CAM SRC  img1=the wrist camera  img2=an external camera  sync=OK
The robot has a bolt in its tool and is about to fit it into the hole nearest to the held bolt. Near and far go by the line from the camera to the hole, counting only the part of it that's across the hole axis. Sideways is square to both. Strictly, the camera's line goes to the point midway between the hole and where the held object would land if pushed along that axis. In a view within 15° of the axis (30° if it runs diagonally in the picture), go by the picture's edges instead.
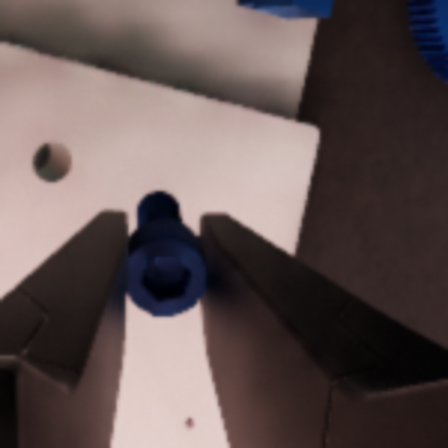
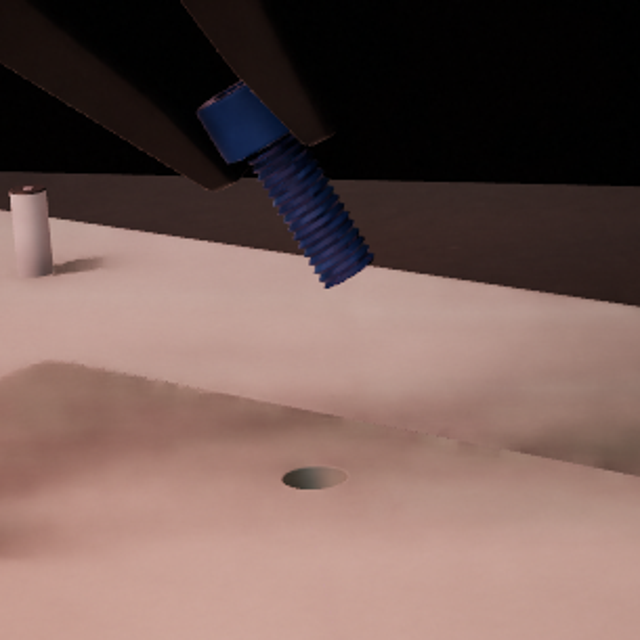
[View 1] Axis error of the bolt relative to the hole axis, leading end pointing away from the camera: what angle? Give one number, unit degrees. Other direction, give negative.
22
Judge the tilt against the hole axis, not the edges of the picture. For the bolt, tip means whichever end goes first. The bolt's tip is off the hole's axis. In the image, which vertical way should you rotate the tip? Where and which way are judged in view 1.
Down
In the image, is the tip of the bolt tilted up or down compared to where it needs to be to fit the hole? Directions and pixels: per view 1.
up
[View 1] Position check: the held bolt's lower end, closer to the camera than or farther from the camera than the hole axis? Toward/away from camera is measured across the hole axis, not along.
farther
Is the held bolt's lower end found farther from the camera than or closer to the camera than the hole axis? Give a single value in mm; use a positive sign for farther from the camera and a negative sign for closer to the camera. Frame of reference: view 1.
10.3
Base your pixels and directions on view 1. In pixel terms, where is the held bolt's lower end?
(158, 210)
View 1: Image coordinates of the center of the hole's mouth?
(53, 161)
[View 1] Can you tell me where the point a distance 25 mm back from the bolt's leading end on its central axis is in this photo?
(164, 268)
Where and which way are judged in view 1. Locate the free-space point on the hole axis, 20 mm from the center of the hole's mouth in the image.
(89, 177)
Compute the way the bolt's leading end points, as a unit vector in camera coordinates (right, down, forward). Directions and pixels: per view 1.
[0.02, -0.18, 0.98]
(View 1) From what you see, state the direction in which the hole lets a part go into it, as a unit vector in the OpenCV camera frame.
[-0.44, -0.05, 0.89]
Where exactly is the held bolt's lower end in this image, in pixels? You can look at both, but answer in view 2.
(349, 272)
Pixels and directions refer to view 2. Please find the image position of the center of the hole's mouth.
(315, 477)
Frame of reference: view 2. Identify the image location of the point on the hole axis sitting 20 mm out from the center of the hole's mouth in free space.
(307, 341)
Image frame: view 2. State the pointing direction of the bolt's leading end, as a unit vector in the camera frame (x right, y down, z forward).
[0.50, 0.83, 0.24]
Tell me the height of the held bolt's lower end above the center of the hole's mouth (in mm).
31.7 mm
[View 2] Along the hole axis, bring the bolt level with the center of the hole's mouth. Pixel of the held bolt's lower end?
(361, 495)
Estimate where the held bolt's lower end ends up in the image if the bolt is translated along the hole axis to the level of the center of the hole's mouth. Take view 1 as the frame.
(90, 180)
